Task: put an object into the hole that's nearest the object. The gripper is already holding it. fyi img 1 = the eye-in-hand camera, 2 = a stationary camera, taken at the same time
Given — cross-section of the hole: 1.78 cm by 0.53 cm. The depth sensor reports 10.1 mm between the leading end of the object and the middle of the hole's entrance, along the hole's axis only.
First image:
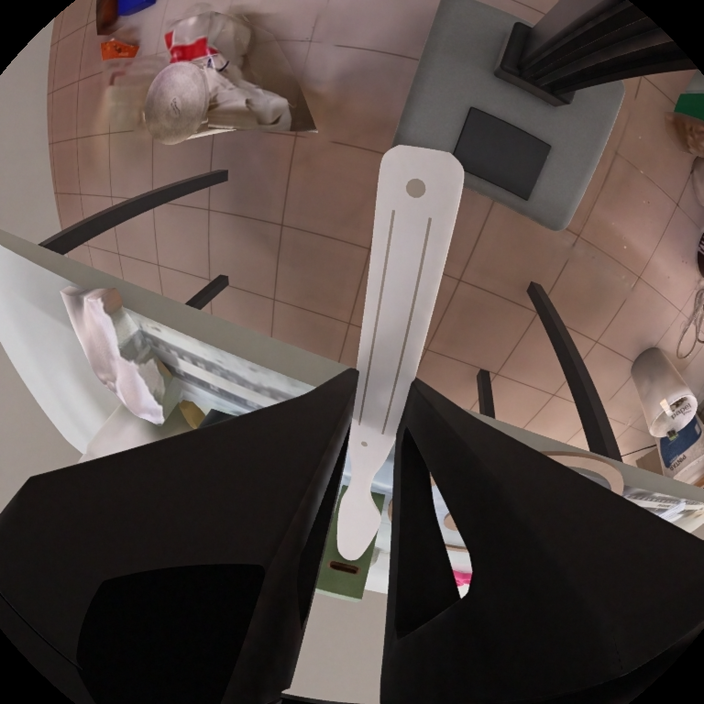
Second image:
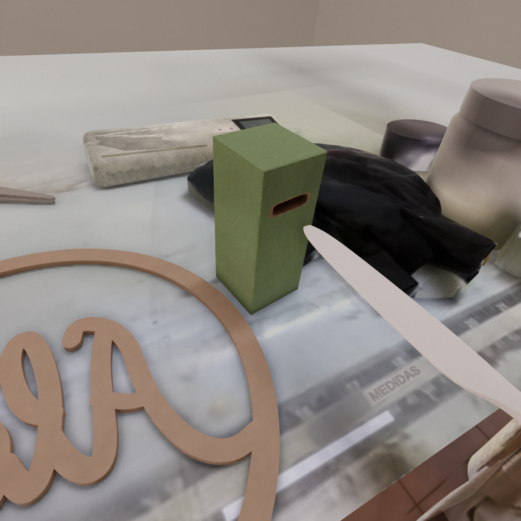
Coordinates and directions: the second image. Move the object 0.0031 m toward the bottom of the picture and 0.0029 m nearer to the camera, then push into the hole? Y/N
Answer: No. That move goes the wrong way. Tilt the object's back end 4 deg toward the top of the picture and 5 deg nearer to the camera, pivoting on its leading end. Twist it 12 deg anticlockwise, as seen from its back end. Shift the object 0.0031 m toward the top of the picture and 0.0029 m nearer to the camera. Then push it straight in.
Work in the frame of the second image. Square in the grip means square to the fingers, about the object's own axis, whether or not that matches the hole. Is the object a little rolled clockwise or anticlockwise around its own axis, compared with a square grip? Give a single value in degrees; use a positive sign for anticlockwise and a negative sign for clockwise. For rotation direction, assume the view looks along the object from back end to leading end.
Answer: -18
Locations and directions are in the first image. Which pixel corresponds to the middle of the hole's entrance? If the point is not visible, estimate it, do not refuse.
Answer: (344, 567)
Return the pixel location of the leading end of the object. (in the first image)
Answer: (346, 558)
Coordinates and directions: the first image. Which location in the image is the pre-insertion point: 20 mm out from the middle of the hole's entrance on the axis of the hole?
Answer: (346, 561)
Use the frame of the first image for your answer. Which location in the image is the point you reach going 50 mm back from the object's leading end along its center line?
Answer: (356, 526)
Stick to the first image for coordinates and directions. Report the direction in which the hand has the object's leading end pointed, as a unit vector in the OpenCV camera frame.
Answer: [-0.10, 0.83, 0.55]
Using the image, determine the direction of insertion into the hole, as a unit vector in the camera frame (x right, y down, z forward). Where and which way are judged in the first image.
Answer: [-0.09, 0.76, 0.64]
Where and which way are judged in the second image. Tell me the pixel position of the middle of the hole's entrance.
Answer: (290, 204)
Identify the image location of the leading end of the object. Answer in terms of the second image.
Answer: (306, 226)
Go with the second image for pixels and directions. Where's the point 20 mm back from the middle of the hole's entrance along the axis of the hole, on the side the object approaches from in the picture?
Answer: (327, 231)
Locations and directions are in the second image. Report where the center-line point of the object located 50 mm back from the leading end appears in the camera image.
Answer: (414, 321)
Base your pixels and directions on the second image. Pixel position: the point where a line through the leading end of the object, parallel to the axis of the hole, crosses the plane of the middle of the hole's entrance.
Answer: (289, 213)
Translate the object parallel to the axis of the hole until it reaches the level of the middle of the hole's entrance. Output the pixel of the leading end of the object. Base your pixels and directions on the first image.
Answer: (345, 561)
